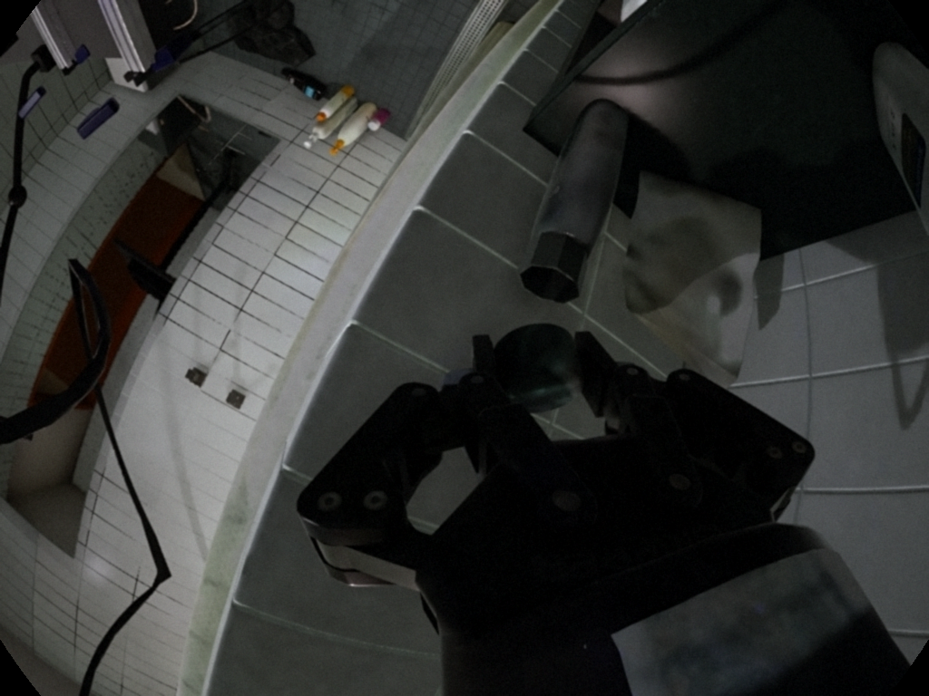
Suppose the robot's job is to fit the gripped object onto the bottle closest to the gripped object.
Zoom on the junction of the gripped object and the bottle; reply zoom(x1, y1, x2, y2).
zoom(390, 250, 600, 460)
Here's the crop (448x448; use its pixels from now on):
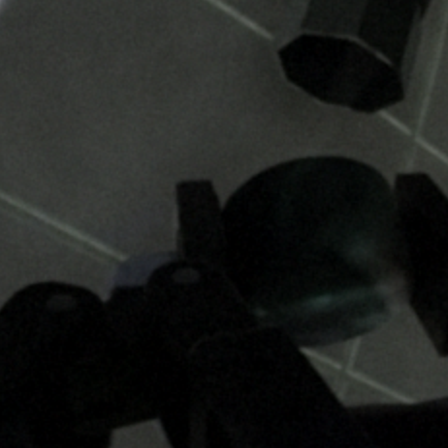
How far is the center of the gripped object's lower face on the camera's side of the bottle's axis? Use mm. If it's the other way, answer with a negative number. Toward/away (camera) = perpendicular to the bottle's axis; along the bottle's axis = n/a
0.2
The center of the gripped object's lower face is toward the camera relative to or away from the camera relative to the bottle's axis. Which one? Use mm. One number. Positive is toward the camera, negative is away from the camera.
0.2
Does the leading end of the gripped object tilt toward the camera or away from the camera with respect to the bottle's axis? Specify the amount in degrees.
away, 16 degrees
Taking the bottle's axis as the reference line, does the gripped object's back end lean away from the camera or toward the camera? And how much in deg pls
toward, 16 degrees
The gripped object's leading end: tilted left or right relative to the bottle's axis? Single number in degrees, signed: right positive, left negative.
-24
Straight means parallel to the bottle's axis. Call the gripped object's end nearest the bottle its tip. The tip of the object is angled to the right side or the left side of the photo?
It is angled to the left side.
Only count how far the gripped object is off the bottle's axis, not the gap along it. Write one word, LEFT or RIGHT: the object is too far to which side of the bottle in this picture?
RIGHT
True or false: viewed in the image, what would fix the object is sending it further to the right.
False
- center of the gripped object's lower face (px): (306, 207)
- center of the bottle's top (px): (338, 74)
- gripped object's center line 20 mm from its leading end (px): (322, 293)
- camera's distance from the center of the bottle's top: 17.9 cm
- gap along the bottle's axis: 32.7 mm
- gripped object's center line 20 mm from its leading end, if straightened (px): (275, 297)
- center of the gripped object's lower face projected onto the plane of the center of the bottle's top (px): (348, 77)
